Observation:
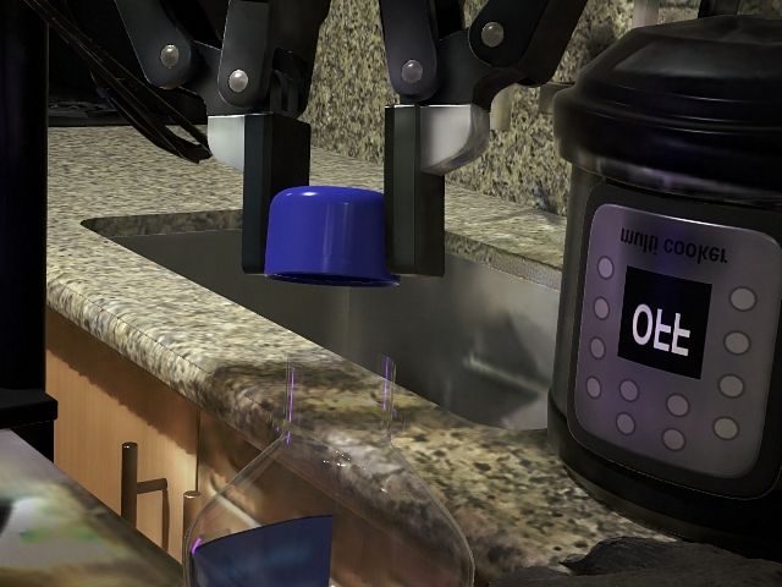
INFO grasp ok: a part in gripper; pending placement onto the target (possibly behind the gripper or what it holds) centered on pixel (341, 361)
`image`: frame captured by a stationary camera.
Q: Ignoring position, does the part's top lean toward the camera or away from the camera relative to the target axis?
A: Away
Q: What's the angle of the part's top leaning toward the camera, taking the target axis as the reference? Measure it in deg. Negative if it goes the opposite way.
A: -18
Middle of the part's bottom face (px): (332, 280)
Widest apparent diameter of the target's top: 109 px
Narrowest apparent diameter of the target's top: 32 px
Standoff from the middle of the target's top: 19.2 mm
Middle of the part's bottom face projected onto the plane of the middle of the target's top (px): (328, 361)
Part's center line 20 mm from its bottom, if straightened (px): (337, 194)
